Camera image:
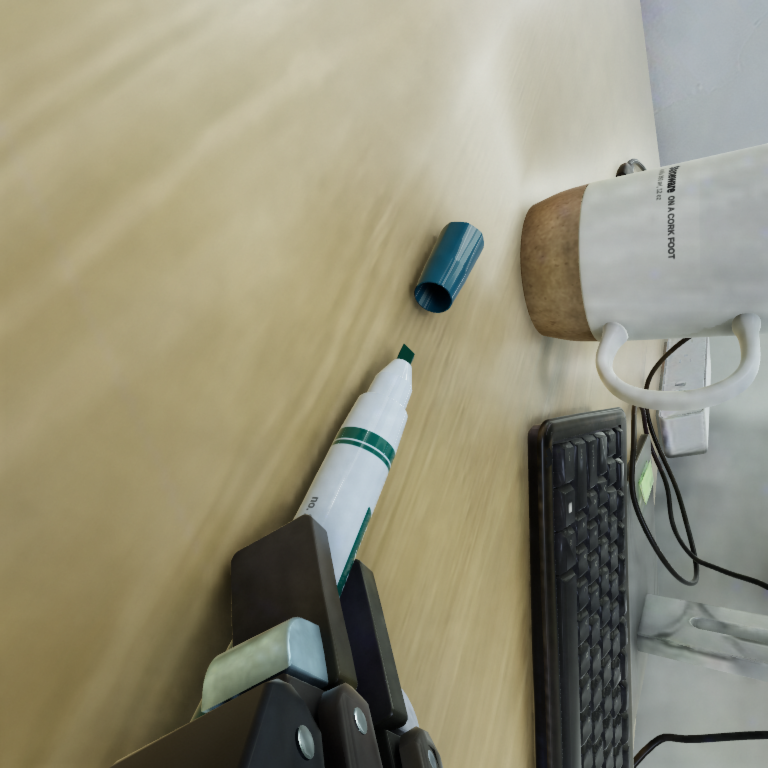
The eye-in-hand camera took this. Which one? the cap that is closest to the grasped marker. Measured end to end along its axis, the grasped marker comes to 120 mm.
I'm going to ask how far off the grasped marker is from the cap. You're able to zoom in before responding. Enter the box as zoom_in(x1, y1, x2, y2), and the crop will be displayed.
zoom_in(350, 270, 520, 440)
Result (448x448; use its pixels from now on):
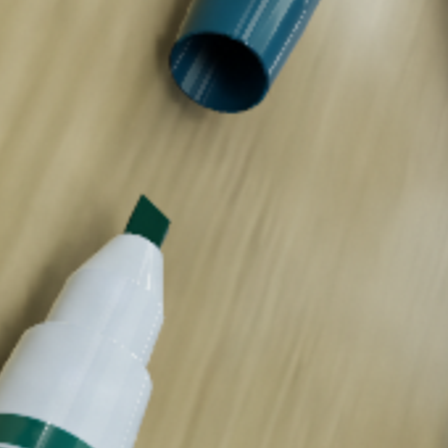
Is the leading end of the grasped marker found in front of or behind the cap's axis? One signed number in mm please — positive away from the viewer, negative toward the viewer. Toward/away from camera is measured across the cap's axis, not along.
-1
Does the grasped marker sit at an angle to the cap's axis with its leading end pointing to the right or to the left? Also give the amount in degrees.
2° left
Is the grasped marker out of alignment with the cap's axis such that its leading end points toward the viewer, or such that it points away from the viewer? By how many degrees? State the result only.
2° toward
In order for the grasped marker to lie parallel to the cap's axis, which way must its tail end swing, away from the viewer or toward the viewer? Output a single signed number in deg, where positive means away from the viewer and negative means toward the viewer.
-2
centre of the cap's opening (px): (218, 72)
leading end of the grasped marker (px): (150, 202)
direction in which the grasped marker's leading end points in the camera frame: [0.35, -0.76, 0.55]
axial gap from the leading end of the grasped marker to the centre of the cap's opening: 26 mm
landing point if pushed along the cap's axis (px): (218, 69)
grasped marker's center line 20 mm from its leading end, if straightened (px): (88, 324)
